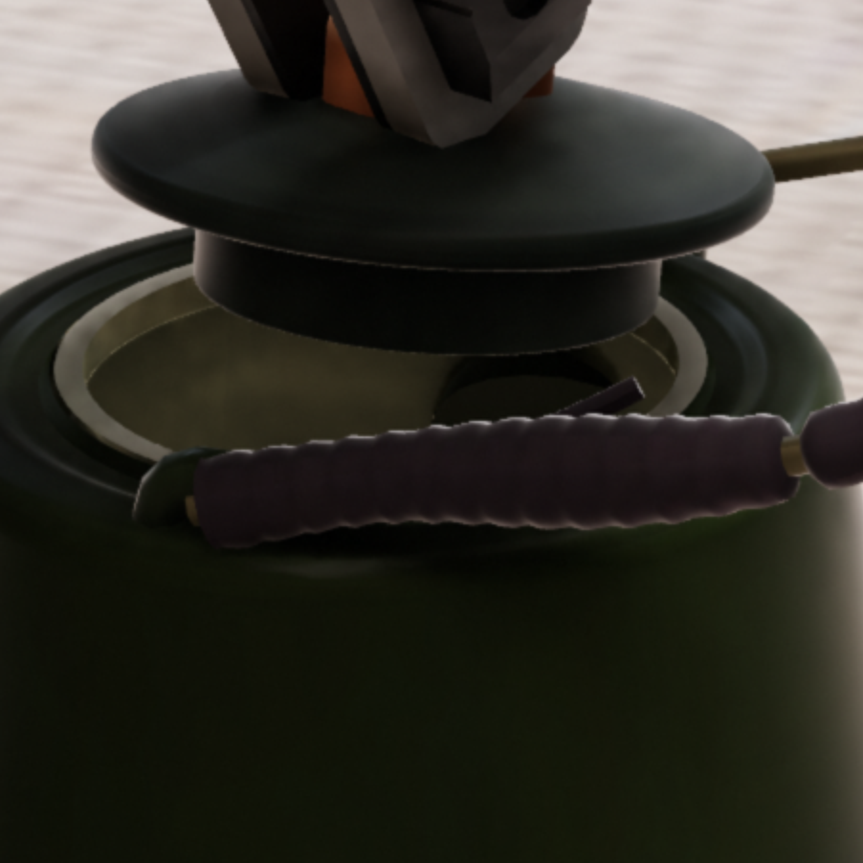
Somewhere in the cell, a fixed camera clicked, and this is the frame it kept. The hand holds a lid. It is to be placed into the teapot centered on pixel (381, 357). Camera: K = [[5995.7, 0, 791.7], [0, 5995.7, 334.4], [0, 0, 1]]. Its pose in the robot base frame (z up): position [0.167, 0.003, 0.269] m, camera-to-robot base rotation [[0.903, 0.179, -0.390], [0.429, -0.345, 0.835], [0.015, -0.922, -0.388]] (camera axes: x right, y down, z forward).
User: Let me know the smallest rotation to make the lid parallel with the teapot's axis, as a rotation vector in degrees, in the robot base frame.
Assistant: [8, -1, 0]
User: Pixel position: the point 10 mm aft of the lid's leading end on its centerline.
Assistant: (433, 182)
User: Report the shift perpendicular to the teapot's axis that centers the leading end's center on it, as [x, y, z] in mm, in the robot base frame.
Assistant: [-3.2, -2.7, 0.0]
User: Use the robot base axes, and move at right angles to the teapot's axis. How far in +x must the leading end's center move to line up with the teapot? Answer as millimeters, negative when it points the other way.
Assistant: -3.2
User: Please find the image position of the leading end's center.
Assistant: (426, 289)
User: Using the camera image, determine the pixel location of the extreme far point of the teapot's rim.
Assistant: (381, 245)
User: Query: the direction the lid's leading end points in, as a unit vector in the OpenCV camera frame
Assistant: [-0.08, 0.96, 0.28]
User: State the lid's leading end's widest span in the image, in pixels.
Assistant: 465
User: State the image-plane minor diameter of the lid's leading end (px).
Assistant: 128
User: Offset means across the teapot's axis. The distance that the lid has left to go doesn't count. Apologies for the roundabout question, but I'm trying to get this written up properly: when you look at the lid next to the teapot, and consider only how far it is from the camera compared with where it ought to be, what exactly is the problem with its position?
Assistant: It's too far from the camera
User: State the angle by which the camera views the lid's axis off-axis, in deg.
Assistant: 74
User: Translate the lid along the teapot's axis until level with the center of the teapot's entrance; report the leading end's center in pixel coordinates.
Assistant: (426, 353)
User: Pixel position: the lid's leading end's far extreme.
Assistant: (422, 227)
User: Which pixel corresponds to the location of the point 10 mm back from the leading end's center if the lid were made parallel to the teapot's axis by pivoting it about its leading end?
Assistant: (425, 185)
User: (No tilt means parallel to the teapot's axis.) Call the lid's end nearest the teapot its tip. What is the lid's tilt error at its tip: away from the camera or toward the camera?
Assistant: The tip is off by 6° toward the camera.
